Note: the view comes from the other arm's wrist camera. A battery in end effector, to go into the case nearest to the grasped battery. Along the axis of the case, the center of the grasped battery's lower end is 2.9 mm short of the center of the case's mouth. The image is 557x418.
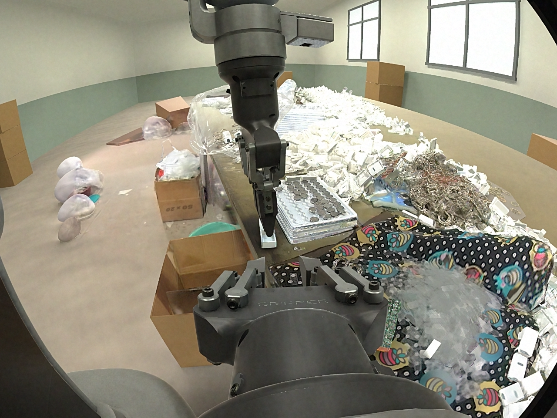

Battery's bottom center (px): [269, 234]
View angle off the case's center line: 54°
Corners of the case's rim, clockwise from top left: [261, 230], [273, 229], [275, 241], [262, 241]

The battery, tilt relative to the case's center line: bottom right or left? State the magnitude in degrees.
Hard to tell from this view: probably between 21° left and 10° right. I'd look again from closer, or from another side.

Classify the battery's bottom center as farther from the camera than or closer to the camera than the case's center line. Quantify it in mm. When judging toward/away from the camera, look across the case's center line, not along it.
Closer, 1.0 mm

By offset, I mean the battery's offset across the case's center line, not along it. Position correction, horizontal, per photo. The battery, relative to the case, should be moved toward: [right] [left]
Left

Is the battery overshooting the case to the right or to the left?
right
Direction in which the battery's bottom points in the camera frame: [0.11, 0.91, 0.39]
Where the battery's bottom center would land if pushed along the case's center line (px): [269, 236]

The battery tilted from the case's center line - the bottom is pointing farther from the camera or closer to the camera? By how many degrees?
Hard to tell from this view: probably between 26° closer and 6° farther. I'd look again from closer, or from another side.
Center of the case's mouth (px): [268, 235]
